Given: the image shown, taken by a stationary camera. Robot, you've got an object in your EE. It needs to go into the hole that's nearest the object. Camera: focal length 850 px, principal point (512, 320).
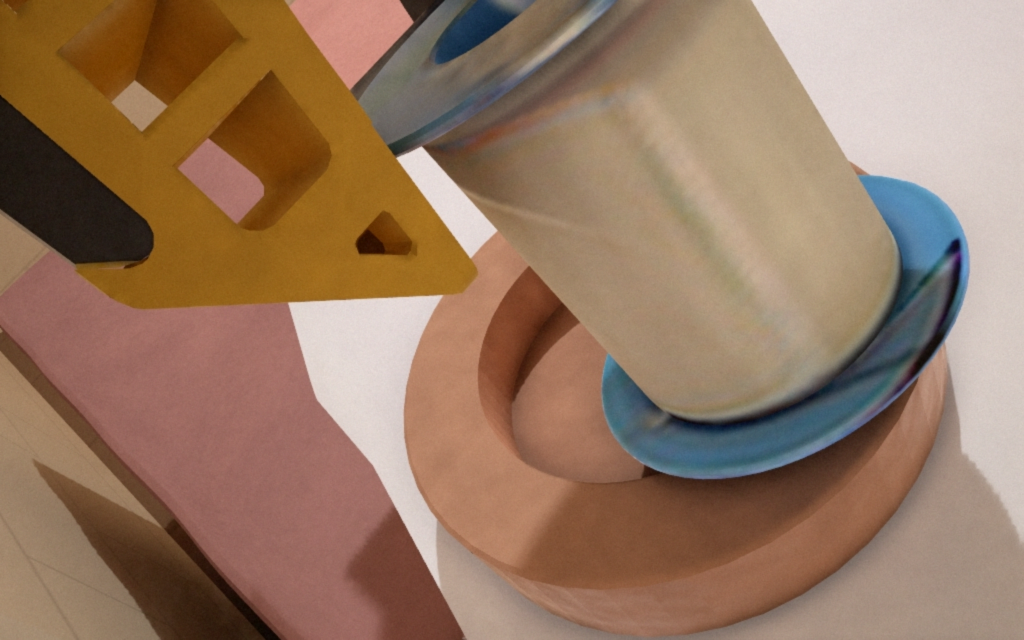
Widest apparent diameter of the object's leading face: 404 px
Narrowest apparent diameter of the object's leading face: 245 px
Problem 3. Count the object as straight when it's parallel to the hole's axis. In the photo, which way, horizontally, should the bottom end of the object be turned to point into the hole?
Left
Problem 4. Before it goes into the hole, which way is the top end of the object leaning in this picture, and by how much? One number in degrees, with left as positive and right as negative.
9°
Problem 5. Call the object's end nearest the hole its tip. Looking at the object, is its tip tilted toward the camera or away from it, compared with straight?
toward
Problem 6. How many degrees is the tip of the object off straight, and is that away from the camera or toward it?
13°, toward the camera
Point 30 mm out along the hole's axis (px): (557, 204)
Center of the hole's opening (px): (631, 323)
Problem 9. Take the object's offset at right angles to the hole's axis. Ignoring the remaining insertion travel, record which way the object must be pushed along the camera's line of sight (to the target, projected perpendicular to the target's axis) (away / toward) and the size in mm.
Away, 20.7 mm
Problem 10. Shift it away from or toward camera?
Away
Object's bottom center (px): (765, 317)
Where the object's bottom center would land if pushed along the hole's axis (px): (782, 357)
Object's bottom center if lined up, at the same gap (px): (609, 287)
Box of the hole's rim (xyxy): [477, 193, 814, 482]
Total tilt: 15°
